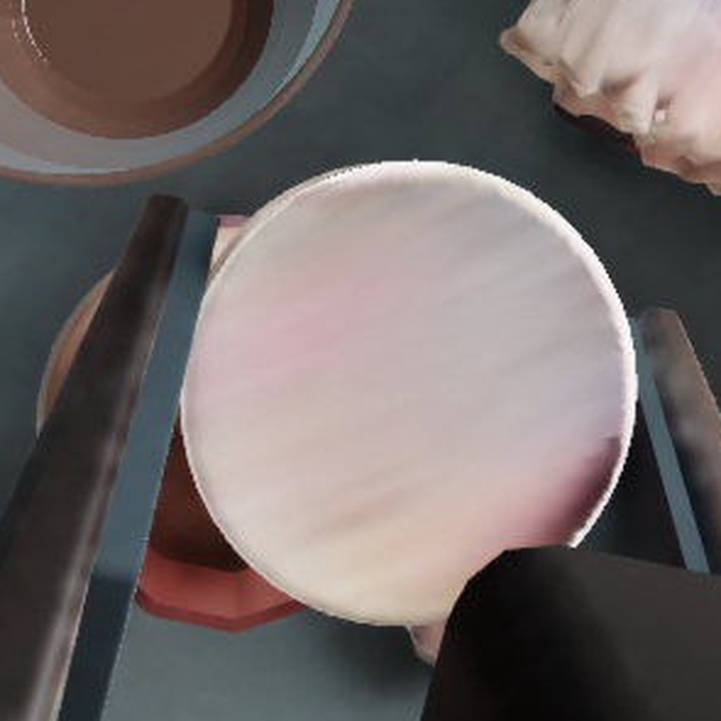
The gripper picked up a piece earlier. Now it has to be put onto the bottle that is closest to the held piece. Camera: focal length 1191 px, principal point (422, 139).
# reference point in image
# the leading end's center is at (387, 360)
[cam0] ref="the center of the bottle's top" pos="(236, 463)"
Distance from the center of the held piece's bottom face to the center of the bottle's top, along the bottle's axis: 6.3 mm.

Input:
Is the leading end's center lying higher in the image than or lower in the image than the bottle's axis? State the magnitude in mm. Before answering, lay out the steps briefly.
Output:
Leading end at (387, 360), bottle at (236, 463)
Gap along the axis ≈ 6.3 mm
Pushed straight on, it lands at (379, 352)
Its miss has a component of 106.5 px toward the top of the picture
Scale that way ≈ 9.4 px/mm
Offset = 106.5 / 9.4 = 11.3 mm
Answer: 11.3 mm higher
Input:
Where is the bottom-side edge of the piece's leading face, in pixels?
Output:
(386, 561)
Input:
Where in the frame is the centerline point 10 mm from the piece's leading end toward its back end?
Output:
(402, 377)
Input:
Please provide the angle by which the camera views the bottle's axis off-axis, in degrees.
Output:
13
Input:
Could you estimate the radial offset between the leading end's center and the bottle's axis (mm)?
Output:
19.0
